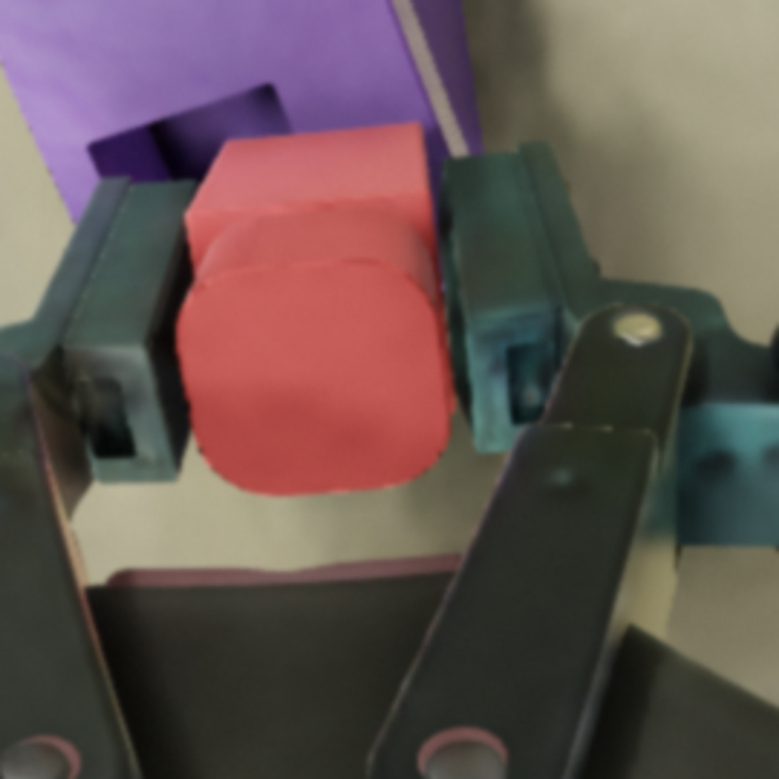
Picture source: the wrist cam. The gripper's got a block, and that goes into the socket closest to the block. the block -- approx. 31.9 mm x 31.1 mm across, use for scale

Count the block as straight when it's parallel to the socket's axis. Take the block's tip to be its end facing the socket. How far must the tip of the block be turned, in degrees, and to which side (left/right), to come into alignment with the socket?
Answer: 2 degrees, left
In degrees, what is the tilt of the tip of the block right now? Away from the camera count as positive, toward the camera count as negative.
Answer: +7°
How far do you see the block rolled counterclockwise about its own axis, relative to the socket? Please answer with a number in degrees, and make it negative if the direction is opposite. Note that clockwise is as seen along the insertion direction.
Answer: -14
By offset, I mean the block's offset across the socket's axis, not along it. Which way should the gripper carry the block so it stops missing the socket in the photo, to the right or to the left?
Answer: It should carry it to the left.
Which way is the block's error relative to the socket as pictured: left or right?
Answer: Right
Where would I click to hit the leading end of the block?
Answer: [334, 227]
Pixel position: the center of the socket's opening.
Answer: [217, 205]
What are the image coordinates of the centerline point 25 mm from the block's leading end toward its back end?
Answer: [327, 282]
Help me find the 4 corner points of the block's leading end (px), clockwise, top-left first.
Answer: [223, 140], [421, 121], [443, 309], [252, 327]
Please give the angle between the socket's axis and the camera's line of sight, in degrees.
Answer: 25 degrees
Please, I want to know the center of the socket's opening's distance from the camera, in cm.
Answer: 19.3 cm
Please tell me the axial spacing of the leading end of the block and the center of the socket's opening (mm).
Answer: 3.4 mm
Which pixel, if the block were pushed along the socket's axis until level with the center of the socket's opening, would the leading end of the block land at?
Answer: [335, 218]
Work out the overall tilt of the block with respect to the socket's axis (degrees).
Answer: 7 degrees
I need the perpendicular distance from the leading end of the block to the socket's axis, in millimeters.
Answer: 19.1 mm
